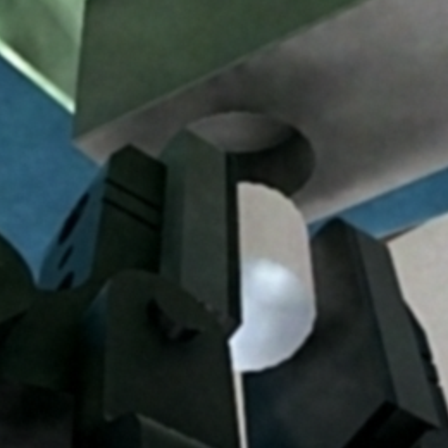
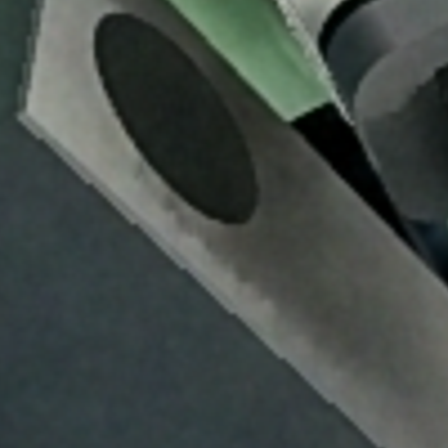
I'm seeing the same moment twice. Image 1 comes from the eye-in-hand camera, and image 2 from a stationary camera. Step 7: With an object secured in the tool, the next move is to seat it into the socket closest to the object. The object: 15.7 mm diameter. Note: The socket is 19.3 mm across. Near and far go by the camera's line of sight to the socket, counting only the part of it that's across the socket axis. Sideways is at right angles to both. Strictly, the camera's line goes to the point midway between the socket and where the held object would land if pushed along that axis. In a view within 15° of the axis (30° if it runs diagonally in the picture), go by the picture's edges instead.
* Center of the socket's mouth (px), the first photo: (239, 163)
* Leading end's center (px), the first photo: (242, 238)
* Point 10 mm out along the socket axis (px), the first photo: (240, 226)
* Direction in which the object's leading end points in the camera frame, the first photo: [-0.01, -0.49, 0.87]
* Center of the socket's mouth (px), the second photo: (179, 119)
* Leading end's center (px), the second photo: (308, 48)
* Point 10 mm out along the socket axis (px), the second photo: (280, 59)
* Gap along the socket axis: 12.3 mm
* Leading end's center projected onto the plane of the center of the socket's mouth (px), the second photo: (183, 120)
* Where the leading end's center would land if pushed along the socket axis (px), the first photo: (241, 160)

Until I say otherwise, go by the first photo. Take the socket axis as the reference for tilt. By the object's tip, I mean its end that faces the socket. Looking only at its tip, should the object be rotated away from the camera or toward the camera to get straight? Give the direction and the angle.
Toward the camera, 23°

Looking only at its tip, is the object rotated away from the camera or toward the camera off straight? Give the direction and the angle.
Away from the camera, 23°

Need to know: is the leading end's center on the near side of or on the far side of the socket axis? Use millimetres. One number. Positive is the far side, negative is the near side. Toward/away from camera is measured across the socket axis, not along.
-0.6

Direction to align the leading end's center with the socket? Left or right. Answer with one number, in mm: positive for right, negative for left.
-0.2
